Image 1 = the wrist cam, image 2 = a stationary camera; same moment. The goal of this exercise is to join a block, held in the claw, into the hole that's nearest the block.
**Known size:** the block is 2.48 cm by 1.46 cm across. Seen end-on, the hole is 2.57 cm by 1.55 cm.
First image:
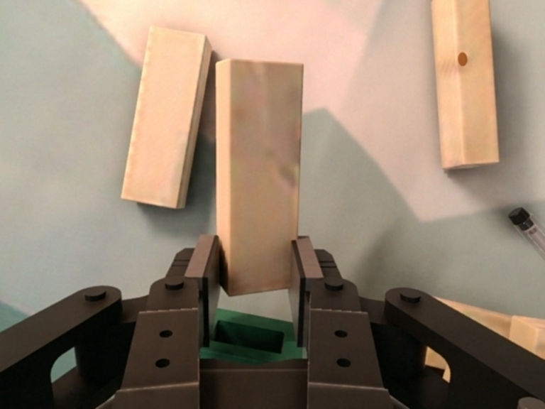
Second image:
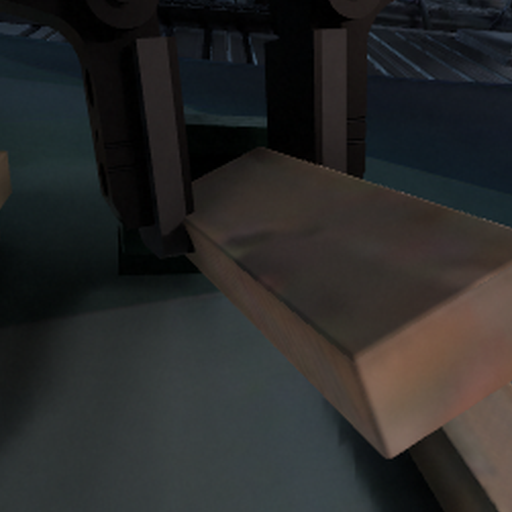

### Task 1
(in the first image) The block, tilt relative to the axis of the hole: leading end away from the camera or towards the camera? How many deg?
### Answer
0°

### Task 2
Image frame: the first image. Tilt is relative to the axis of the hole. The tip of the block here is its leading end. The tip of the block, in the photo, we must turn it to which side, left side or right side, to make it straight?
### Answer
left

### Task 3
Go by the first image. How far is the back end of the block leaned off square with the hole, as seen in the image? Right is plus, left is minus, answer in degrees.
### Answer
-8°

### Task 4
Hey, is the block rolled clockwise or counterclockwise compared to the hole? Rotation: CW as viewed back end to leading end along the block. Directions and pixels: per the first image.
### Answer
counterclockwise

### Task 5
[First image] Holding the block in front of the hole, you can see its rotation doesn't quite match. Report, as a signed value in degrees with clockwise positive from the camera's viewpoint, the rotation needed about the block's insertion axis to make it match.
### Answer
+27 degrees

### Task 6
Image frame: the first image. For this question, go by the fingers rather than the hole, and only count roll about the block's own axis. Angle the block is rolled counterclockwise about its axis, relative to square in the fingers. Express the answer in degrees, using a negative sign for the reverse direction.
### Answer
20
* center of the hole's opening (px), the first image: [248, 336]
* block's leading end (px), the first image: [256, 285]
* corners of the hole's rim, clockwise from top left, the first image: [218, 319], [284, 332], [282, 354], [209, 340]
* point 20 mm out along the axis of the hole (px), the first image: [257, 285]
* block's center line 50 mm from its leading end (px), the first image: [258, 142]
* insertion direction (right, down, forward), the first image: [-0.16, 0.96, 0.22]
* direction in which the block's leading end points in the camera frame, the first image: [-0.02, 0.98, 0.21]
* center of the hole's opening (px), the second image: [204, 185]
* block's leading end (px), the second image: [222, 202]
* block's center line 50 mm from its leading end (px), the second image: [343, 276]
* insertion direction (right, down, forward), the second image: [-0.22, -0.36, 0.91]
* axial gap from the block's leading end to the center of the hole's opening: 20 mm
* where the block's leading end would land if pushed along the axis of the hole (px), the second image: [206, 184]
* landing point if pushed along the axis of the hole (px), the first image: [247, 336]
